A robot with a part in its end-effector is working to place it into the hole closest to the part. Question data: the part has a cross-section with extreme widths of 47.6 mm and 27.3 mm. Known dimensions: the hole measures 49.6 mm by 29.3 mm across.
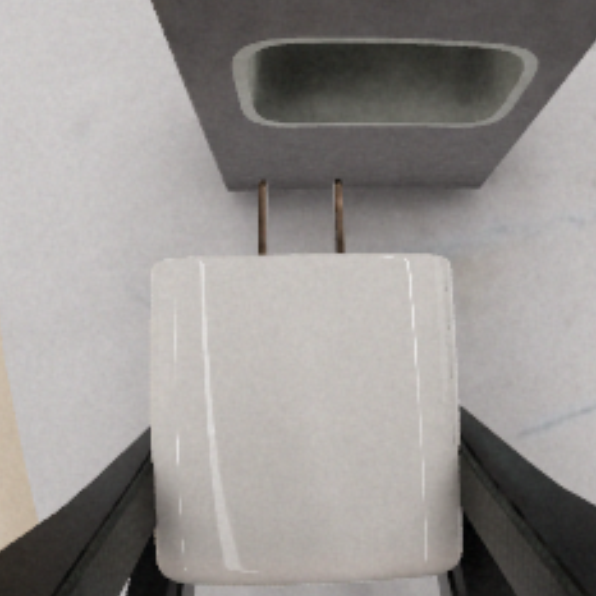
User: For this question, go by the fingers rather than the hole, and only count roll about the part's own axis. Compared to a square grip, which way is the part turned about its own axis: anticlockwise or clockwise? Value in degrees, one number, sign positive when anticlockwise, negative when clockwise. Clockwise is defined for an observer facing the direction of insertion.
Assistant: -1.2
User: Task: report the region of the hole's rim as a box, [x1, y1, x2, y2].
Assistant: [246, 42, 524, 123]
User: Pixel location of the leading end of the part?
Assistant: (300, 180)
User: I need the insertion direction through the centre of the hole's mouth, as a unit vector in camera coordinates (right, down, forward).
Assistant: [-0.03, -0.99, 0.16]
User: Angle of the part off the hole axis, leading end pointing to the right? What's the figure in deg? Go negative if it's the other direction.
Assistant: 0.0
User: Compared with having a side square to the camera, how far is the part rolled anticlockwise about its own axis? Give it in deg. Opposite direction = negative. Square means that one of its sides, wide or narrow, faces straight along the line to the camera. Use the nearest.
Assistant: -0.7
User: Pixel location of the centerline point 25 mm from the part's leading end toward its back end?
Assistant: (302, 321)
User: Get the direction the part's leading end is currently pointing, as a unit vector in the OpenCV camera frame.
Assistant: [-0.03, -0.98, 0.18]
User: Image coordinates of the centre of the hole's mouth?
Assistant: (384, 87)
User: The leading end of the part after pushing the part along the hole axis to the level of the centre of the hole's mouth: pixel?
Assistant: (298, 93)
